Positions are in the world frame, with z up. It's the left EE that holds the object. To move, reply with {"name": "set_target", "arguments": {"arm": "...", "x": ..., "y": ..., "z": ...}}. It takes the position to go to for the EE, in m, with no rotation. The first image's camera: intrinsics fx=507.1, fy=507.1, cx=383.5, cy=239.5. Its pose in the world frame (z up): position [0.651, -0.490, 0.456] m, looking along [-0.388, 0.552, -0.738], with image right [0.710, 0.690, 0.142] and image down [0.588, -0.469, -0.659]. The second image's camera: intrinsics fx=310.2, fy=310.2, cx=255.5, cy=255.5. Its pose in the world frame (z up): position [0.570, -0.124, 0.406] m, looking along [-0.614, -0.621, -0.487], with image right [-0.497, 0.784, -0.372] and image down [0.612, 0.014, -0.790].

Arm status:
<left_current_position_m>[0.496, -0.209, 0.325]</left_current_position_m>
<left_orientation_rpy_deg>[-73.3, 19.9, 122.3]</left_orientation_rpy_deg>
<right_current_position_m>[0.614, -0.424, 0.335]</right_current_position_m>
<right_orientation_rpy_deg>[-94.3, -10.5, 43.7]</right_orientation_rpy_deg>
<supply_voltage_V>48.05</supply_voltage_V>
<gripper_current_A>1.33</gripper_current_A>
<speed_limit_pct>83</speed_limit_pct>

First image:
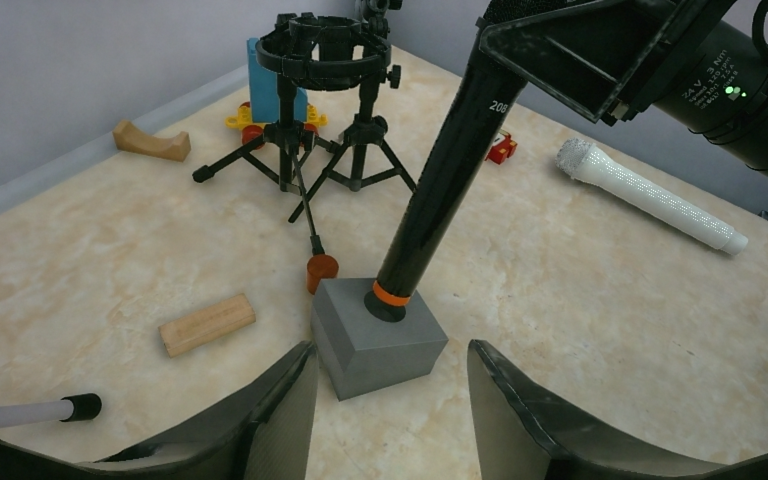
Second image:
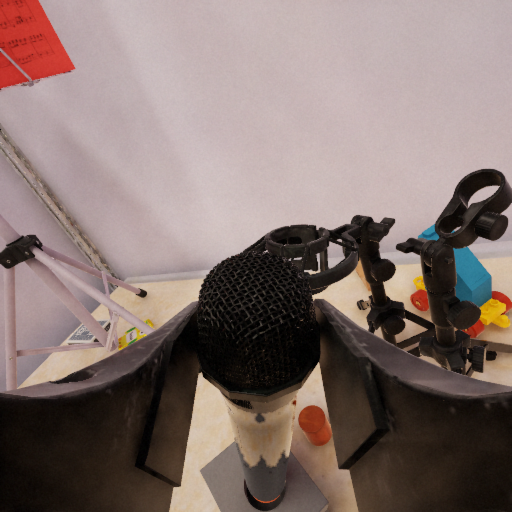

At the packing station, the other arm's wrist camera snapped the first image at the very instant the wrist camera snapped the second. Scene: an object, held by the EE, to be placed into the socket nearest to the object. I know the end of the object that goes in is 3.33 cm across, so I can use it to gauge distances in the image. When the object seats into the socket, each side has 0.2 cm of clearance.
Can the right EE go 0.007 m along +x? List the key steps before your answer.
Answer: Now at [0.614, -0.424, 0.335]
Move by [0.007, 0.000, 0.000]
x: 0.614 + 0.007 = 0.621
y: -0.424 + 0.000 = -0.424
z: 0.335 + 0.000 = 0.335
Final answer: {"name": "set_target", "arguments": {"arm": "right", "x": 0.621, "y": -0.424, "z": 0.335}}
